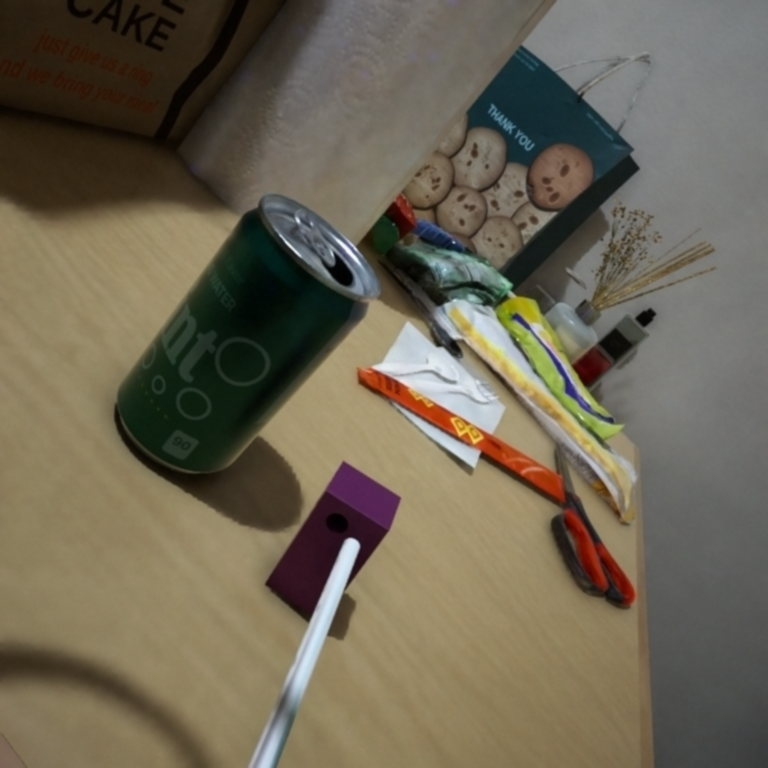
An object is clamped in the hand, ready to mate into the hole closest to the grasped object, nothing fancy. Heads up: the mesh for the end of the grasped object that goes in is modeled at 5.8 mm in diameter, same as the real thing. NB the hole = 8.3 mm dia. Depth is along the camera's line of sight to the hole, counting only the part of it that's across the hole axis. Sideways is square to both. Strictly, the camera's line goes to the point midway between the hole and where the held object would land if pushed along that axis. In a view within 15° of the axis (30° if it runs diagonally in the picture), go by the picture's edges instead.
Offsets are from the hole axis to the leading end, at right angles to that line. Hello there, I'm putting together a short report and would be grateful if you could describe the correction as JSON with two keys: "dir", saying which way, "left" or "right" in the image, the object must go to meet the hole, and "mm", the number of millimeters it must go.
{"dir": "left", "mm": 7.9}
